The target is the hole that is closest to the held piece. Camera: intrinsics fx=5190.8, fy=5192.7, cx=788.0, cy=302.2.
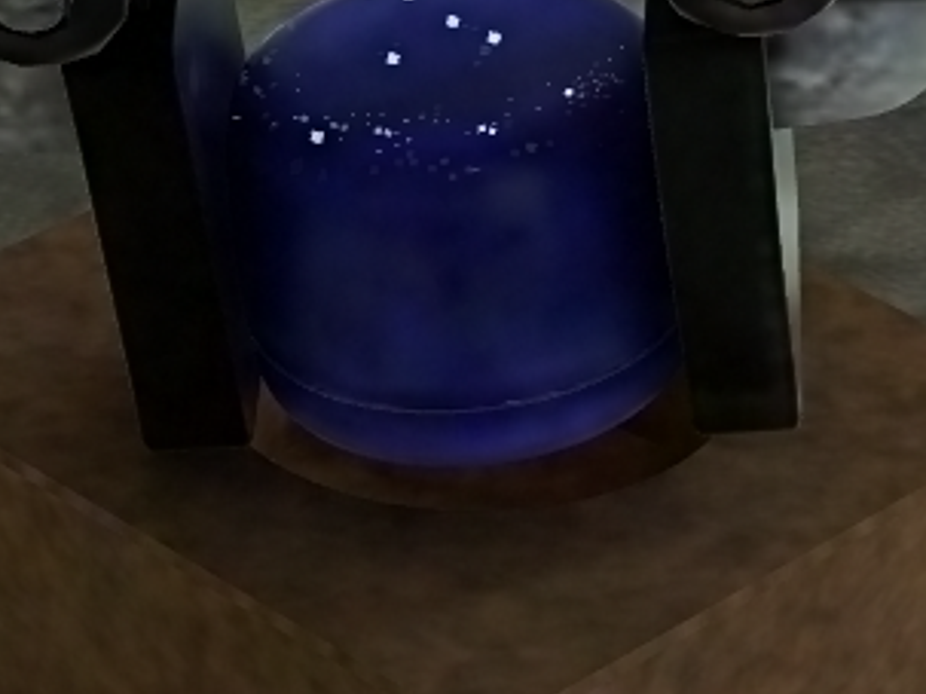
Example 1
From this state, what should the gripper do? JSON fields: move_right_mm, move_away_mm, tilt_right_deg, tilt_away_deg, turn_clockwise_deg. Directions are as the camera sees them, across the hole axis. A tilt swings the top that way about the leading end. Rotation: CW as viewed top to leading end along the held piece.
{"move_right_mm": -0.3, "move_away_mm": 6.8, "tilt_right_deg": 5, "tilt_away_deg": 1, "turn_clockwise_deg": 0}
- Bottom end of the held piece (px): [479, 356]
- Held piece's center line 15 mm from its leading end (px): [458, 161]
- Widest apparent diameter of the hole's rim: 538 px
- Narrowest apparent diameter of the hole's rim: 276 px
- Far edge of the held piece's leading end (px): [480, 246]
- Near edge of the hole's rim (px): [474, 511]
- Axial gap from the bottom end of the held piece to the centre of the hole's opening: 5 mm
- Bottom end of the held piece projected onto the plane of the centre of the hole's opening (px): [479, 417]
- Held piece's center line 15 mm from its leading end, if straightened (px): [480, 159]
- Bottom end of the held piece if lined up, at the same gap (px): [475, 304]
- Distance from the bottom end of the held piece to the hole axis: 7 mm
